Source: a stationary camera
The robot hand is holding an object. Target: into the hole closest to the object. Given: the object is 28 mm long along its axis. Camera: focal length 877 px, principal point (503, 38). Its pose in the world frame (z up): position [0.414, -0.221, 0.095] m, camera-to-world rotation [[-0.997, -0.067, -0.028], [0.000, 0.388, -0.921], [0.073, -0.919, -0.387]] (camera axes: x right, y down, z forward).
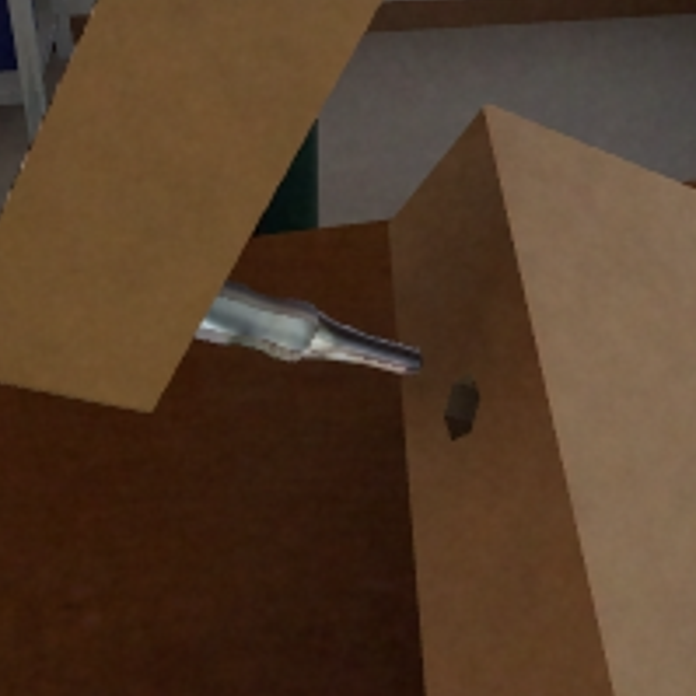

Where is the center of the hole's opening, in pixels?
(461, 406)
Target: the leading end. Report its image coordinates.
(418, 363)
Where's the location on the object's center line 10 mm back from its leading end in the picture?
(306, 333)
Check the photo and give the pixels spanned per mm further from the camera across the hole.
6.0
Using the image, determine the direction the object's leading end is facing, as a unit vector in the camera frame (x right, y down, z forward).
[0.84, 0.38, 0.39]
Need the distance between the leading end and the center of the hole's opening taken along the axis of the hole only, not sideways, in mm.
6.0
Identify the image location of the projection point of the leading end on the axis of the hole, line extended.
(402, 393)
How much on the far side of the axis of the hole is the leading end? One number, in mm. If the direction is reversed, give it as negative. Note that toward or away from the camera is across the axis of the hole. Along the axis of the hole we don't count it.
-1.5
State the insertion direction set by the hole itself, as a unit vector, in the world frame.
[-0.85, -0.27, -0.46]
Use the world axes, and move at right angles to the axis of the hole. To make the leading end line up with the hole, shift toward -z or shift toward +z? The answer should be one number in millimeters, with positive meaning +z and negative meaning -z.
-2.6
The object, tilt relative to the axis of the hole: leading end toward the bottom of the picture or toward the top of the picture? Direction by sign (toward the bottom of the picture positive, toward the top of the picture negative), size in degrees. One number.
1
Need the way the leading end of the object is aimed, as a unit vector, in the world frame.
[-0.87, -0.22, -0.44]
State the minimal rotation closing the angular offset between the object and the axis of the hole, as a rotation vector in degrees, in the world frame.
[-1, -1, 3]
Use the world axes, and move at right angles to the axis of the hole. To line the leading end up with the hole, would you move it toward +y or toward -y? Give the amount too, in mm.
0.8 mm +y
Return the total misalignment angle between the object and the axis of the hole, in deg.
4
